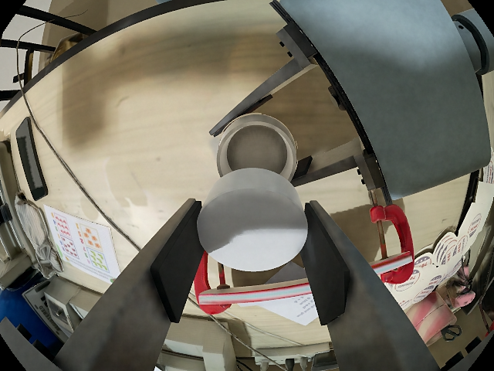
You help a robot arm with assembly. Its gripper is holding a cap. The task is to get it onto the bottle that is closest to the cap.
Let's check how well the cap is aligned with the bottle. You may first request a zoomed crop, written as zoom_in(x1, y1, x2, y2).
zoom_in(150, 40, 410, 300)
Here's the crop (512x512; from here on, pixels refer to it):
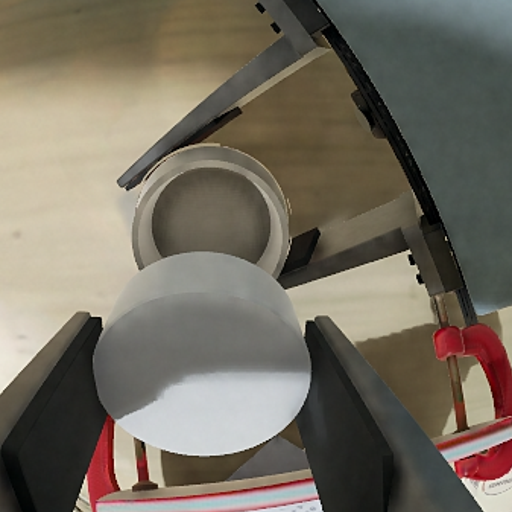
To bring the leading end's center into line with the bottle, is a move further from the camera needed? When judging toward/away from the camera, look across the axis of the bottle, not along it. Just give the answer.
no
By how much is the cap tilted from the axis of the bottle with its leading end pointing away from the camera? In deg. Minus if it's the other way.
-9.5
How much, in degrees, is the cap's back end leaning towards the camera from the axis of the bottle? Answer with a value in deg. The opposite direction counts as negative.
-9.5
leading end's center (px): (203, 340)
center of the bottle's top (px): (210, 240)
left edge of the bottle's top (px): (130, 237)
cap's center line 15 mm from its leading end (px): (201, 376)
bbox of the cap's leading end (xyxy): [109, 252, 298, 407]
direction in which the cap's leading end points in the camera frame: [0.05, -0.46, 0.88]
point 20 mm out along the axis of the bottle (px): (209, 257)
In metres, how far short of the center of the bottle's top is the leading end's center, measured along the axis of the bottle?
Unclear when looking along the axis: probably 0.0070 to 0.0190 m. A look from the side would settle it.
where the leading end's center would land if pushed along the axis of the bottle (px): (204, 319)
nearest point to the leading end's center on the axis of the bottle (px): (209, 252)
